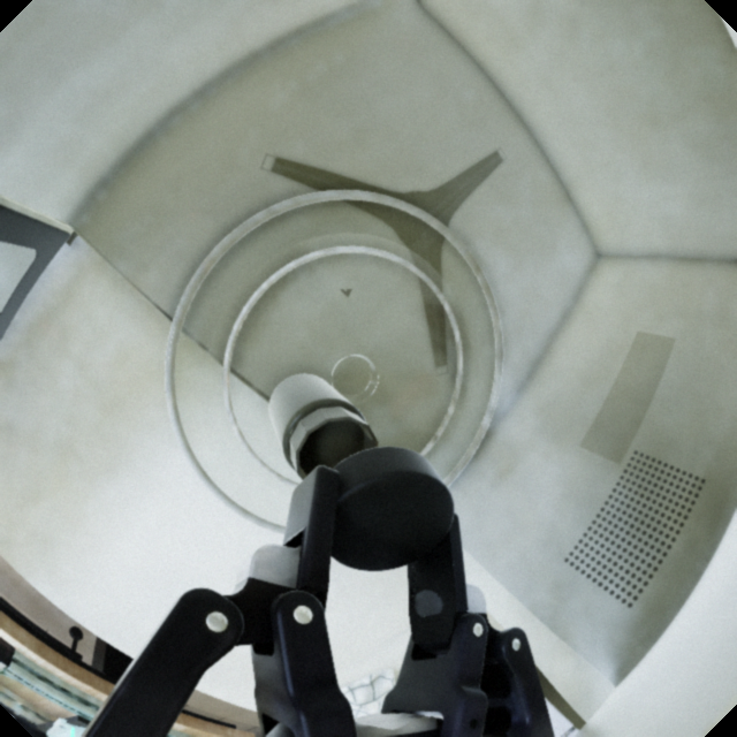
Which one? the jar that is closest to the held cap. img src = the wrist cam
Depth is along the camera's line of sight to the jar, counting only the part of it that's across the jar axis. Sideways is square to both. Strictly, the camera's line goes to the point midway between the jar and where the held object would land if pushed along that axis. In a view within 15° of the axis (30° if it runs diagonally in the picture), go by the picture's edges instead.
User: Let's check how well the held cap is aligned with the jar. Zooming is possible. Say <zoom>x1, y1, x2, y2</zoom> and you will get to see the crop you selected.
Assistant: <zoom>210, 380, 430, 600</zoom>
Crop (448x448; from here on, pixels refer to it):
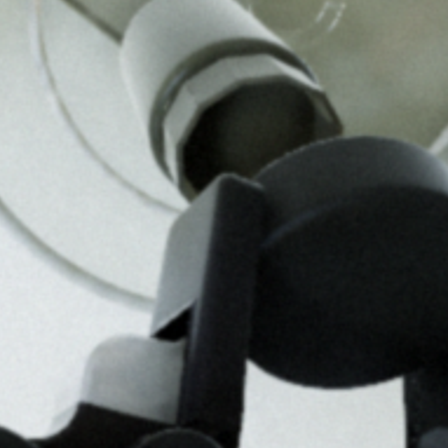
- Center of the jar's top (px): (262, 158)
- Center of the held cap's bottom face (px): (344, 238)
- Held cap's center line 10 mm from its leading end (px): (358, 276)
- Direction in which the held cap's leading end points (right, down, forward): [-0.20, -0.30, 0.93]
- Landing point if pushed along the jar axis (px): (279, 156)
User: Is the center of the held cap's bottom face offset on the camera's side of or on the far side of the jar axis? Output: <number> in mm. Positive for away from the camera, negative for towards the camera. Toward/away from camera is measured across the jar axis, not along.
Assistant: 2.2
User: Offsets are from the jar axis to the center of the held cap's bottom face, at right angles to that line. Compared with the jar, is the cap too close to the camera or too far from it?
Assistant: Too far
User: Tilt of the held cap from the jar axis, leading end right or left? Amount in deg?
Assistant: 12 degrees right
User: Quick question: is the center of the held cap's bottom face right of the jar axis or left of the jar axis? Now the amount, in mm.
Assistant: 3.1 mm right
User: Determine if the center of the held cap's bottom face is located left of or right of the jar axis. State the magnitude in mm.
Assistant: 3.1 mm right
